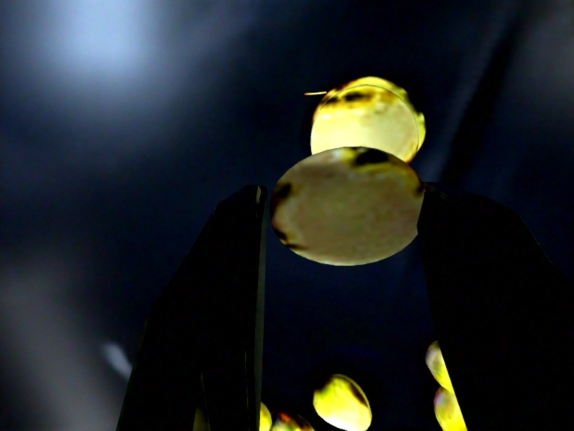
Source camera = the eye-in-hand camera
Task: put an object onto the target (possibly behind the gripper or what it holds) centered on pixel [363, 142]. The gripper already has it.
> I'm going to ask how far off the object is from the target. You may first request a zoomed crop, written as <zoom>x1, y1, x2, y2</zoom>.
<zoom>240, 10, 540, 310</zoom>
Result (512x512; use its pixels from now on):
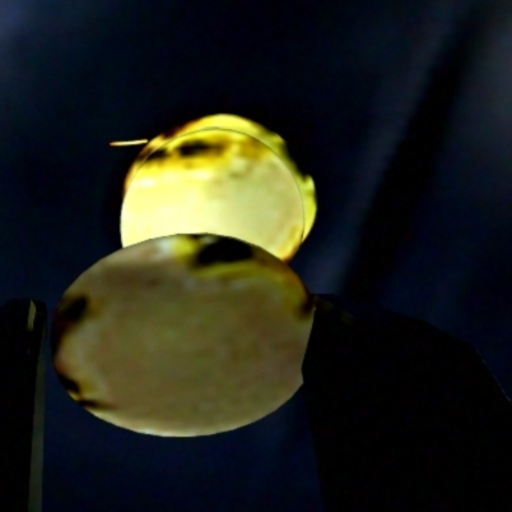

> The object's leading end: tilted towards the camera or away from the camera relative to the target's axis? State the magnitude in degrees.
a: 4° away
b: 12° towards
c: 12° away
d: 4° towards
b

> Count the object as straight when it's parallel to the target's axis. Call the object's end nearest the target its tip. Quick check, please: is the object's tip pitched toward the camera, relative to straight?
Yes

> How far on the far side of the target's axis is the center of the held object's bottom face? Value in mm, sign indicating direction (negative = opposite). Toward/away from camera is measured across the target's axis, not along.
-5.7

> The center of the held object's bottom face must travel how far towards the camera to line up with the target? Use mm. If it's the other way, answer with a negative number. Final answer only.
-5.7

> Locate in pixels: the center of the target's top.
x=211, y=227

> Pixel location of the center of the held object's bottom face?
x=184, y=336

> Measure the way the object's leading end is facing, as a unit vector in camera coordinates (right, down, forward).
[0.09, -0.65, 0.75]

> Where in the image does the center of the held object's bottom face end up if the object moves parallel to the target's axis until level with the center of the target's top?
x=180, y=200

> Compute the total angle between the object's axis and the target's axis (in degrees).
12°
